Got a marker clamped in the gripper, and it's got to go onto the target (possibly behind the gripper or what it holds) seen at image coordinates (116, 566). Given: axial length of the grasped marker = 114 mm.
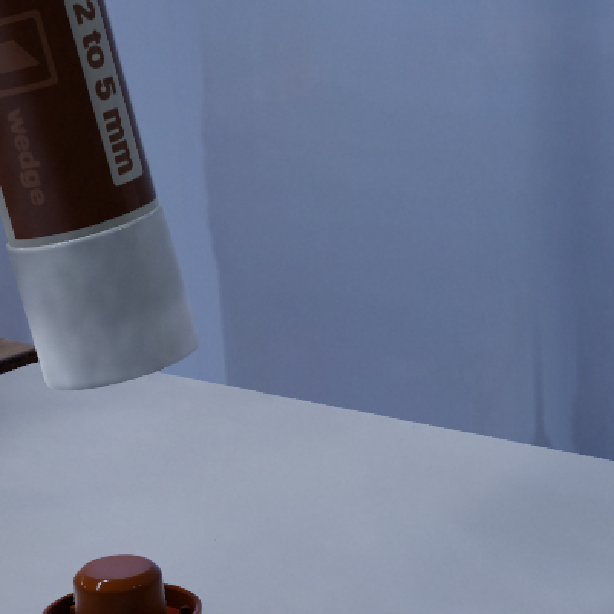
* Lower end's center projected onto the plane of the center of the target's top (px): (141, 560)
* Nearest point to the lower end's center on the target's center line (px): (97, 369)
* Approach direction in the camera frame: [0.08, 0.93, 0.36]

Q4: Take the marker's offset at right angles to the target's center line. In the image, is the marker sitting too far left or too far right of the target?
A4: Right

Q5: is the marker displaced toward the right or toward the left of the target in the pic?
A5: toward the right

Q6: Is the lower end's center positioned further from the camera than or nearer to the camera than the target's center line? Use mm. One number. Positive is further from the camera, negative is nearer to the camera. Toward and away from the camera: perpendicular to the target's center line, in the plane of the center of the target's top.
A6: +1.2
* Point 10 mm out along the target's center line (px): (108, 485)
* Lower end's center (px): (123, 364)
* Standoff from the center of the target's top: 23.7 mm

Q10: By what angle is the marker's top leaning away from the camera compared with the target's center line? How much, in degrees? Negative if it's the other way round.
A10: +3

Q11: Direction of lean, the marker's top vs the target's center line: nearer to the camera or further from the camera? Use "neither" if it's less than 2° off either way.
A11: Further

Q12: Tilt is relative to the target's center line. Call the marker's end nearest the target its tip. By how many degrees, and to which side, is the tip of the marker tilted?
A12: 10° to the right
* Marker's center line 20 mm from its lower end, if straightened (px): (107, 189)
